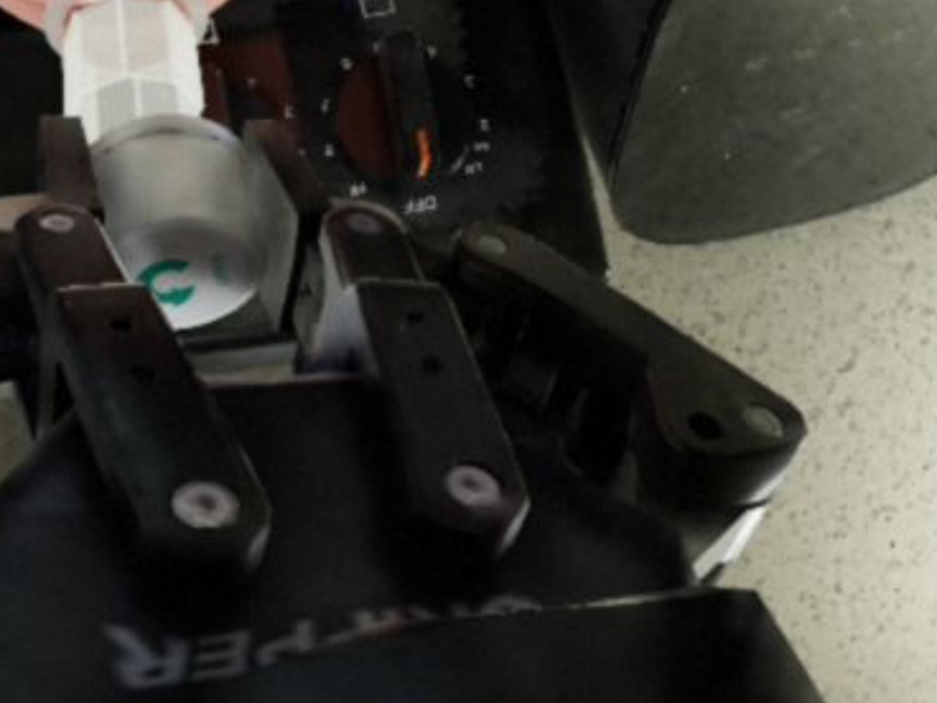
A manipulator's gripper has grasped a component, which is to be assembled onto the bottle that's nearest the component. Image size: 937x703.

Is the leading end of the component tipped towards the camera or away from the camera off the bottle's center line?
Away

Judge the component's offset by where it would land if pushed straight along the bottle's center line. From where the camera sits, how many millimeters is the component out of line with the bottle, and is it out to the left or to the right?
4.3 mm, to the right

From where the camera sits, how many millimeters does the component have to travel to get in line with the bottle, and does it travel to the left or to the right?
4.3 mm, to the left

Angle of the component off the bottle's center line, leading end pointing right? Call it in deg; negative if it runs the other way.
-3

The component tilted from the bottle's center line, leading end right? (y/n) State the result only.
No
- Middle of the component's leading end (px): [162, 176]
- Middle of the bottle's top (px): [133, 116]
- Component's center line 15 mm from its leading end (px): [172, 241]
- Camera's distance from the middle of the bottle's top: 18.0 cm
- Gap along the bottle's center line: 13.8 mm
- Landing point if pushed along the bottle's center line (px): [156, 112]
